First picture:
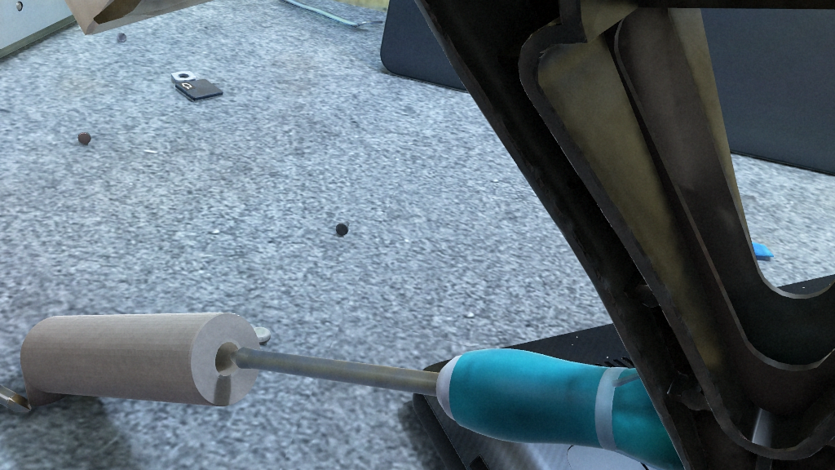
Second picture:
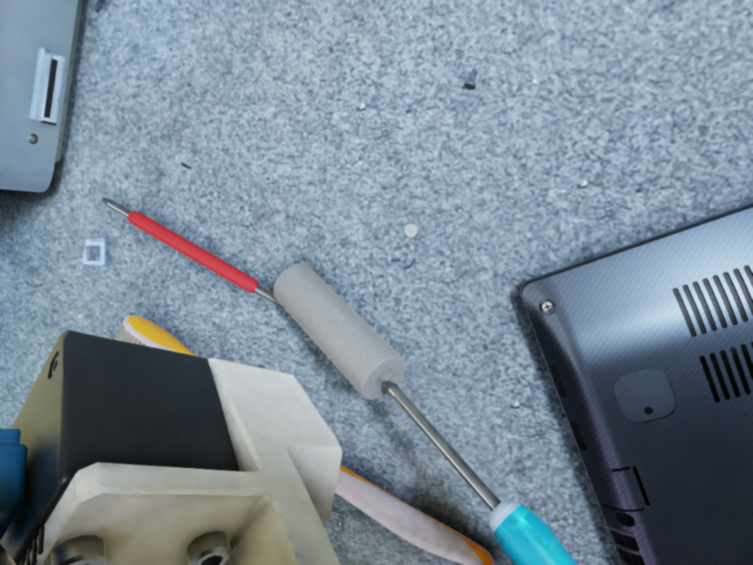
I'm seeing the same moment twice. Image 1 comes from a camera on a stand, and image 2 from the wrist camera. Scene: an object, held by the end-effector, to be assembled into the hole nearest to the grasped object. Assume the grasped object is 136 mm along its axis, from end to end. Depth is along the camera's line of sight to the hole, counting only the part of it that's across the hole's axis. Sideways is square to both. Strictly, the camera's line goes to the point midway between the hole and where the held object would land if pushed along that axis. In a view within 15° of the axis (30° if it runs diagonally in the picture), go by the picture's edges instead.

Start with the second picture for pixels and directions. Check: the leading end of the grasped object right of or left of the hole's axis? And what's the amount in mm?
0 mm
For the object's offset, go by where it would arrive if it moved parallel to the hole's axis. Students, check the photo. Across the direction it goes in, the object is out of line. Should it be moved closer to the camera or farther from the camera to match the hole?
Farther
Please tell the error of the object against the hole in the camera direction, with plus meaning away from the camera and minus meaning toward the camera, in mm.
-1 mm
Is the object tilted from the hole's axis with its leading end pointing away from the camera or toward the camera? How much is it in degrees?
3 degrees toward
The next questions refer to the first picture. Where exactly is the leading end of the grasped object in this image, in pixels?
[233, 356]
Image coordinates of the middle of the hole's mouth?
[227, 359]
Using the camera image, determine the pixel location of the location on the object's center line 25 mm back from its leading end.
[327, 367]
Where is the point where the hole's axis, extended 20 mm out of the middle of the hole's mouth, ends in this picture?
[301, 361]
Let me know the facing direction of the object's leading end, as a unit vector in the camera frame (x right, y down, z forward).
[-0.83, 0.01, 0.56]
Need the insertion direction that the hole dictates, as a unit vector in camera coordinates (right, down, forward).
[-0.84, 0.07, 0.54]
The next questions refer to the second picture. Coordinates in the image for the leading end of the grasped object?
[386, 382]
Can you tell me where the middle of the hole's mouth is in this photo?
[384, 378]
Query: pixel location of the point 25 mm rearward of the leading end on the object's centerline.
[436, 437]
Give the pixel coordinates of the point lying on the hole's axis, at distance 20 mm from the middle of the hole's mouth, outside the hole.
[423, 419]
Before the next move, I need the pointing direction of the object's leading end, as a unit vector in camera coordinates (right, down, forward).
[-0.61, -0.57, 0.55]
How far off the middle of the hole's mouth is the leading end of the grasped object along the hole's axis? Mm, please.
2 mm
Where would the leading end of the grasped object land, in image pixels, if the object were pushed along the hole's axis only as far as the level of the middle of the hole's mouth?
[383, 378]
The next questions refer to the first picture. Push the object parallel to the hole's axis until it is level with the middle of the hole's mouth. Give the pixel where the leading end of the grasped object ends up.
[226, 356]
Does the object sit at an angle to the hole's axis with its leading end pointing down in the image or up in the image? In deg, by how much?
3 degrees up
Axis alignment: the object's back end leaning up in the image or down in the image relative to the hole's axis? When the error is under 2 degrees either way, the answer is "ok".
Down
